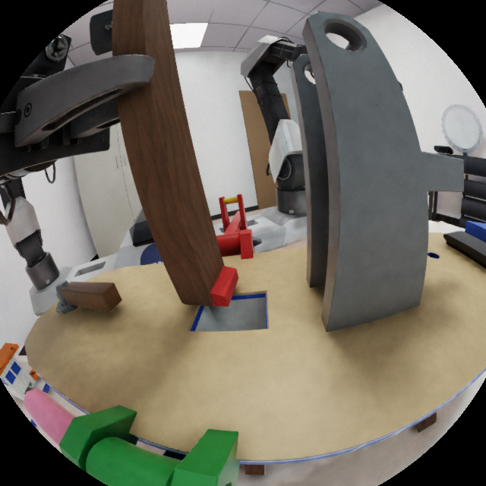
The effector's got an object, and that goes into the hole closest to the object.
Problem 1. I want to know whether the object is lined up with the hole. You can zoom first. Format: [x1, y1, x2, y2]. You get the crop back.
[80, 100, 350, 370]
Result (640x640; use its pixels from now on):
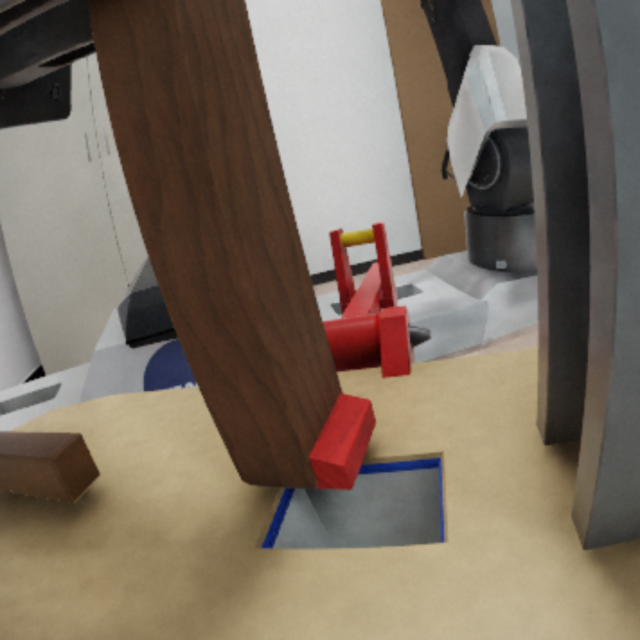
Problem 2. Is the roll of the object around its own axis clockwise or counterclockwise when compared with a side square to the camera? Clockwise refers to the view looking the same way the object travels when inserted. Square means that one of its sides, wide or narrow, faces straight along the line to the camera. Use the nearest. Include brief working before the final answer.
Across its leading end, its midline runs from (267, 452) to (365, 453)
Square to the camera, that would run from (263, 471) to (364, 435)
So it's rolled about 32° clockwise
Answer: clockwise
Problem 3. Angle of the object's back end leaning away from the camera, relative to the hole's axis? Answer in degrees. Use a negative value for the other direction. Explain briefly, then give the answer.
If it were straight, the object would be seen about 58° from end-on
It's seen about 53° from end-on
Its back end leans 58 - 53 = 5° towards the camera, so its leading end points away from the camera
Answer: -5
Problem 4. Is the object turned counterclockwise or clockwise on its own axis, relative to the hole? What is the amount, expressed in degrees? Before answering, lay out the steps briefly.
Across its leading end, its midline runs from (267, 452) to (365, 453)
Matched to the hole, that would run from (265, 457) to (367, 448)
So it's rolled about 8° clockwise
Answer: 8° clockwise
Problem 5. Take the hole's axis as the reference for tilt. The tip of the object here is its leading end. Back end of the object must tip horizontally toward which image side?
Right
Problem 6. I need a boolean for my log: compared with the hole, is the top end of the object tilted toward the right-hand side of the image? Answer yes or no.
no
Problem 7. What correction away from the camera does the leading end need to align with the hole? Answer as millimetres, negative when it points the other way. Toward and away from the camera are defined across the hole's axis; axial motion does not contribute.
-13.4
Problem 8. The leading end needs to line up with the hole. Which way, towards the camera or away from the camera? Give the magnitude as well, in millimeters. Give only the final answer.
13.4 mm towards
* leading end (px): (314, 453)
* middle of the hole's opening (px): (356, 498)
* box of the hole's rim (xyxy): [256, 452, 446, 547]
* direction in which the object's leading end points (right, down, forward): [0.19, 0.88, 0.43]
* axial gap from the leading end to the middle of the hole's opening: 3.1 mm
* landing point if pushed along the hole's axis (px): (318, 466)
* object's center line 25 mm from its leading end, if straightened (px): (283, 337)
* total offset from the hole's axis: 14.5 mm
